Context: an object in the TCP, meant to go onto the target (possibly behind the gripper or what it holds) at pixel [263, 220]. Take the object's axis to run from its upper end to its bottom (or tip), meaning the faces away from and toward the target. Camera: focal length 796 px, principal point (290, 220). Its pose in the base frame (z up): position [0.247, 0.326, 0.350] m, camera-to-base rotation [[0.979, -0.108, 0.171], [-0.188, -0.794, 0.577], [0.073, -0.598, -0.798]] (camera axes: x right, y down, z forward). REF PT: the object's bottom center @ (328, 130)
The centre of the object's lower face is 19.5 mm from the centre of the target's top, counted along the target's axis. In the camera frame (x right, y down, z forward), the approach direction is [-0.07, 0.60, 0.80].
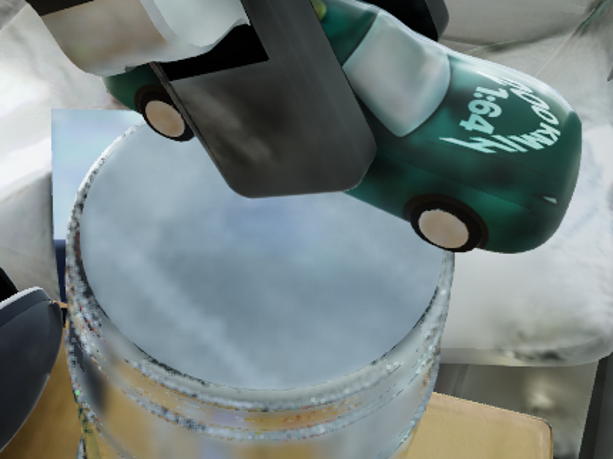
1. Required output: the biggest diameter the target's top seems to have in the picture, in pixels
387
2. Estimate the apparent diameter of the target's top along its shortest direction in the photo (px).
313
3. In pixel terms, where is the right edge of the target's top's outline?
(455, 243)
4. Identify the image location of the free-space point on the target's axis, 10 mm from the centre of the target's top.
(266, 183)
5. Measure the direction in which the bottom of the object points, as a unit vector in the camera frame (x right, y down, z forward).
[-0.06, 0.62, 0.78]
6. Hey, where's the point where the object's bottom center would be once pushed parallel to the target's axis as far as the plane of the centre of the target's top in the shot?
(316, 208)
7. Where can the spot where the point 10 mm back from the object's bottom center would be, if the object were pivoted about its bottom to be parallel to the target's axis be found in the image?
(336, 82)
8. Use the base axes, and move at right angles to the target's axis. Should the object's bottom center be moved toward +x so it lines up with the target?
No
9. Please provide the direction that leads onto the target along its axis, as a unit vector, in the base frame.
[0.00, 0.00, -1.00]
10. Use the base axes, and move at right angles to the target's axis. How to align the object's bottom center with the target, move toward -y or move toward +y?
-y
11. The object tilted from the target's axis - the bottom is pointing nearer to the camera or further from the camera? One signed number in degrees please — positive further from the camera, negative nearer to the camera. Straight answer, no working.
-2
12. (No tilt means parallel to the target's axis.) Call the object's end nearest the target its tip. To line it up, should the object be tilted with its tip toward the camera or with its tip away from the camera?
Tilt it 2° with its tip away from the camera.
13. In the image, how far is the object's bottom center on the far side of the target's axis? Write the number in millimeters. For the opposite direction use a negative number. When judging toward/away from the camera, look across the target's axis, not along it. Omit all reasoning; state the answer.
4
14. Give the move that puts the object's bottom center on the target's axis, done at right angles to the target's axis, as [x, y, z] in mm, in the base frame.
[-9.4, -1.4, 0.0]
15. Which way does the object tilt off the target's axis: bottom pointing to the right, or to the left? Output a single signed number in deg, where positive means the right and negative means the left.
1
